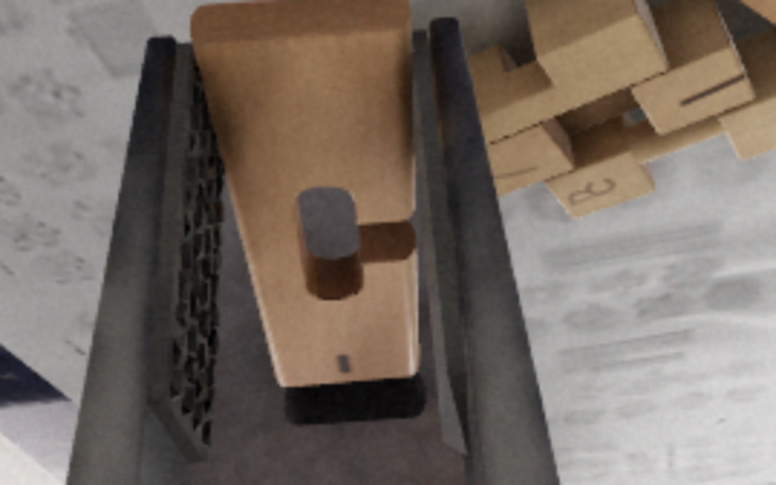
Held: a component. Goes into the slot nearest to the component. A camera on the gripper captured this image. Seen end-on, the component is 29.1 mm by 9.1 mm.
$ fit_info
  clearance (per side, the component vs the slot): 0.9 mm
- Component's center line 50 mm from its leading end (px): (326, 207)
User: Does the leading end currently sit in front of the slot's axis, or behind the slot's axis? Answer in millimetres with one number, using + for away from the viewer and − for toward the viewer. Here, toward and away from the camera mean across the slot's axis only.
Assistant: -0.2
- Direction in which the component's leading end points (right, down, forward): [0.03, 0.70, 0.72]
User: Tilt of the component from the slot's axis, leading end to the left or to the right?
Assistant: Left
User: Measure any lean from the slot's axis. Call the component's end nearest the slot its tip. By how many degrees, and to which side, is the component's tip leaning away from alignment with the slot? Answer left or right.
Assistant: 2 degrees, left
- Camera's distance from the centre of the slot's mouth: 20.8 cm
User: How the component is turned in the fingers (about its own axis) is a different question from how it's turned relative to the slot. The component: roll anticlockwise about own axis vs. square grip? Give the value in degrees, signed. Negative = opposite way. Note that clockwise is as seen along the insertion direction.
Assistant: 1
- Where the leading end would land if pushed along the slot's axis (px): (354, 398)
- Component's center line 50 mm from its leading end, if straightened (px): (318, 223)
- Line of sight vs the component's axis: 30 degrees
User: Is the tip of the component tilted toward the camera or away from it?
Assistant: toward
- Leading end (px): (347, 362)
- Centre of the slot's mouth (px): (355, 397)
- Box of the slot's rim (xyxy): [284, 370, 426, 425]
